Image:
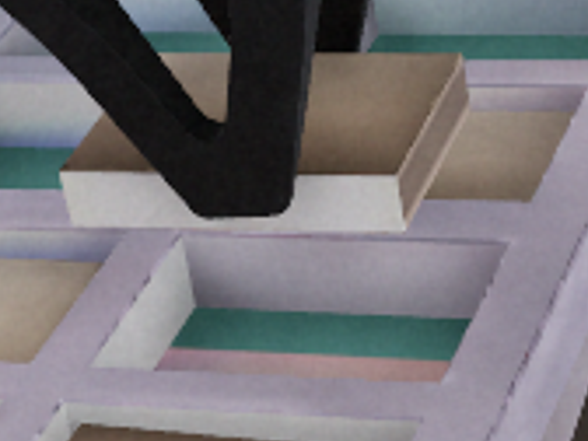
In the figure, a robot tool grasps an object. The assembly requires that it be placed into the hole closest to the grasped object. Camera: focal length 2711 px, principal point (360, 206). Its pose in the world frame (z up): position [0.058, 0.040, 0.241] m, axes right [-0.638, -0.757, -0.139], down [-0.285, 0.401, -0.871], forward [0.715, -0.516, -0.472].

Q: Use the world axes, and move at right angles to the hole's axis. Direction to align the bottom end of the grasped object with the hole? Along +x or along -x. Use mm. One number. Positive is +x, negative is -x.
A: -2.0
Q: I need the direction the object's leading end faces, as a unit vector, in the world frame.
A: [0.00, -0.02, -1.00]
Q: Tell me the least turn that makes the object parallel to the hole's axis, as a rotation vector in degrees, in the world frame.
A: [1, 0, 0]
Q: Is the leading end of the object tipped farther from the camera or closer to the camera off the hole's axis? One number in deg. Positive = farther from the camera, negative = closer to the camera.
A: 1
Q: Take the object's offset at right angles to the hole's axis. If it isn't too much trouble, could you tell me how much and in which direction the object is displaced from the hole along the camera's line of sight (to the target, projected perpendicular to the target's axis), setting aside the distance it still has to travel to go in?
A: 2.0 mm away from the camera
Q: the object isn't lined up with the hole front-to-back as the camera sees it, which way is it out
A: back, away from the camera
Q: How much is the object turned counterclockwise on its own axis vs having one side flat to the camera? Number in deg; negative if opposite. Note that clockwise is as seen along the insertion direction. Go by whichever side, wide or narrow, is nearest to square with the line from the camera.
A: -24
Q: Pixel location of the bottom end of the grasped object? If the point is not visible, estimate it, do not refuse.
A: (274, 167)
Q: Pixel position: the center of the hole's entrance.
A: (302, 303)
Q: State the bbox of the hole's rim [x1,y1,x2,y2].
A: [86, 233, 511, 383]
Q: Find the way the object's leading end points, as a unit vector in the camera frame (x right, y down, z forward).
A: [0.15, 0.86, 0.48]
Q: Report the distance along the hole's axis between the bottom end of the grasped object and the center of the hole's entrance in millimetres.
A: 23.1 mm
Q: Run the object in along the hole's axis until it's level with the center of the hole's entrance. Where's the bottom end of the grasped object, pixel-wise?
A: (297, 298)
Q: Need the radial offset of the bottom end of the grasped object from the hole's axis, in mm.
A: 2.1
